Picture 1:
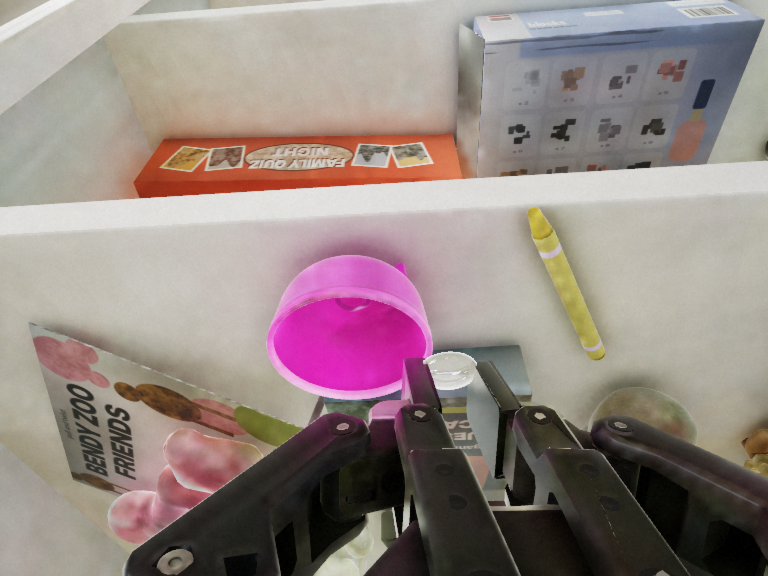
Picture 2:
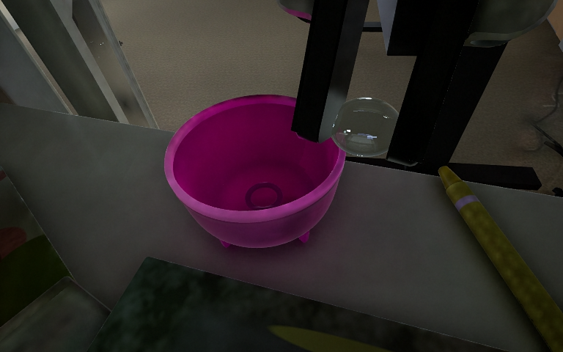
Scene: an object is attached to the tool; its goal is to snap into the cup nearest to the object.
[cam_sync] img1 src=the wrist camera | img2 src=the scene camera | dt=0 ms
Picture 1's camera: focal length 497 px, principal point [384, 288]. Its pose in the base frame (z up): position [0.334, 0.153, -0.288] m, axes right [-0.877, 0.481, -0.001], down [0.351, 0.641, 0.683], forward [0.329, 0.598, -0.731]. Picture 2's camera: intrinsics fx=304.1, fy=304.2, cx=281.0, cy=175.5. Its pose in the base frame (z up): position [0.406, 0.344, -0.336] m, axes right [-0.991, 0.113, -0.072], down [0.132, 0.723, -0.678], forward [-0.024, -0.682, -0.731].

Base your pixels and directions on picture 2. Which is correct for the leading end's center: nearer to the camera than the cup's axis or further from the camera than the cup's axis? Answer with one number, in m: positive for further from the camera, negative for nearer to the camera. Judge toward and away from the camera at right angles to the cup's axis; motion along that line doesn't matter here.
-0.0067

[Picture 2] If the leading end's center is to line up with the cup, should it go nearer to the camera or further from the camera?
further

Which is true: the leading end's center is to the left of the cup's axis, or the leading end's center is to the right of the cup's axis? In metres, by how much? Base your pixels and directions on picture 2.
right, 0.0330 m

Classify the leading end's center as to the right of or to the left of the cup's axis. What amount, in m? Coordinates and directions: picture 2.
right, 0.0330 m

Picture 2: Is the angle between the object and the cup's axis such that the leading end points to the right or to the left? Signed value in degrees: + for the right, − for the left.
3

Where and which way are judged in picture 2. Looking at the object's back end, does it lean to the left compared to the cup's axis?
yes

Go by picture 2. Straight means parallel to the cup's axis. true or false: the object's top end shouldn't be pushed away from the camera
false

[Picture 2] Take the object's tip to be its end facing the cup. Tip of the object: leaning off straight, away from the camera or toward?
Away
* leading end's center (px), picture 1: [447, 362]
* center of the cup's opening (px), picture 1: [350, 352]
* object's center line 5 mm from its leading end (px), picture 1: [448, 375]
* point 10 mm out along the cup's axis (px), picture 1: [348, 375]
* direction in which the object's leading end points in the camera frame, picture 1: [-0.02, -0.81, 0.59]
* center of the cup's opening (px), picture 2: [254, 143]
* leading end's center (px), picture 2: [364, 133]
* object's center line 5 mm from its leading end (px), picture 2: [365, 121]
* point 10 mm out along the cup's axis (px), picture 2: [250, 118]
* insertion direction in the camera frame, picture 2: [0.07, 0.68, 0.73]
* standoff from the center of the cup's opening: 0.0083 m
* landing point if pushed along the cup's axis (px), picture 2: [360, 154]
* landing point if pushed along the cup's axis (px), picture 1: [445, 343]

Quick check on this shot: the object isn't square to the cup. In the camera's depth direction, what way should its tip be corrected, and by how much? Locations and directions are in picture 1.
Away from the camera, 11°
